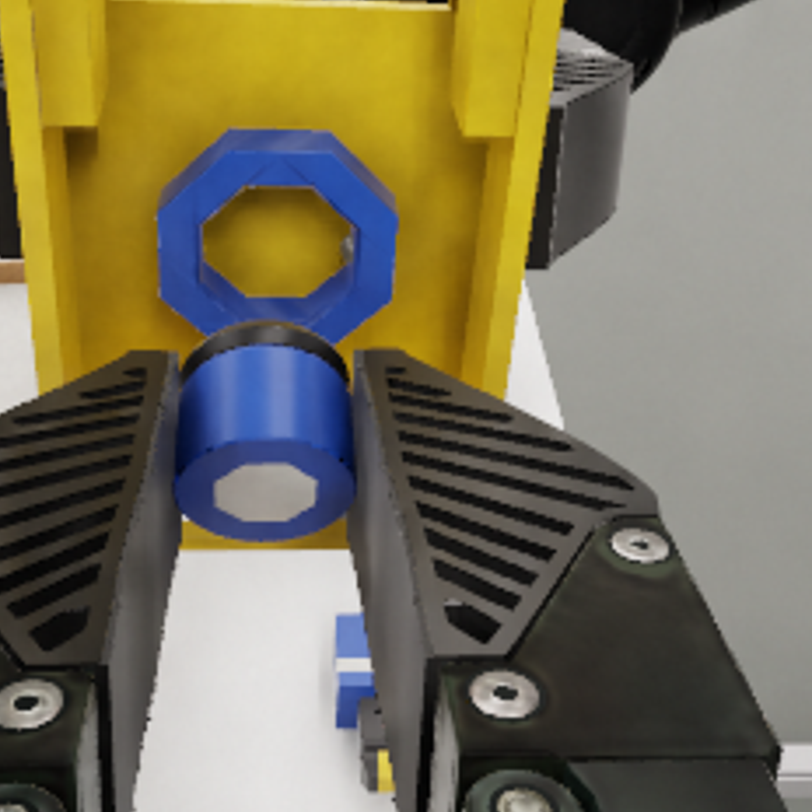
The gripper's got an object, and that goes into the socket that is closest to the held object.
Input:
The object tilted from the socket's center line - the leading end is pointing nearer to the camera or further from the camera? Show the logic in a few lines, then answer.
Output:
Leading end at (264, 368)
10 mm back along its center line: (265, 429)
If it were straight, that would be at (264, 415)
The difference has a component of 16.2 px further from the camera
At about 6.39 px/mm, that's 16.2 / 6.39 = 2.5 mm
Its rear end leans asin(2.5 / 10) = 14° that way, so its leading end points nearer to the camera
=> nearer
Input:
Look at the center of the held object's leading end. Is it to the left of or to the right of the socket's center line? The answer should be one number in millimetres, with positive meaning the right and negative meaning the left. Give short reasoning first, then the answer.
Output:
Leading end at (264, 368), socket at (276, 259)
Gap along the axis ≈ 29.5 mm
Pushed straight in, it lands at (263, 255)
Its miss has a component of 13.0 px to the left
Scale that way ≈ 6.6 px/mm
Offset = 13.0 / 6.6 = 2.0 mm
=> -2.0
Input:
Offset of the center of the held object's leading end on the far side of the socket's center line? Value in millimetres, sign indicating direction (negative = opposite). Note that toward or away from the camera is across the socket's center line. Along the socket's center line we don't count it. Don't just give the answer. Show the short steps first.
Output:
Leading end at (264, 368), socket at (276, 259)
Gap along the axis ≈ 29.5 mm
Pushed straight in, it lands at (263, 255)
Its miss has a component of 3.6 px nearer to the camera
Scale that way ≈ 5.7 px/mm
Offset = 3.6 / 5.7 = 0.6 mm
=> -0.6
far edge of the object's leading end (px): (265, 417)
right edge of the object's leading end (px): (344, 366)
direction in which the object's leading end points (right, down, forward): [-0.06, -0.72, 0.69]
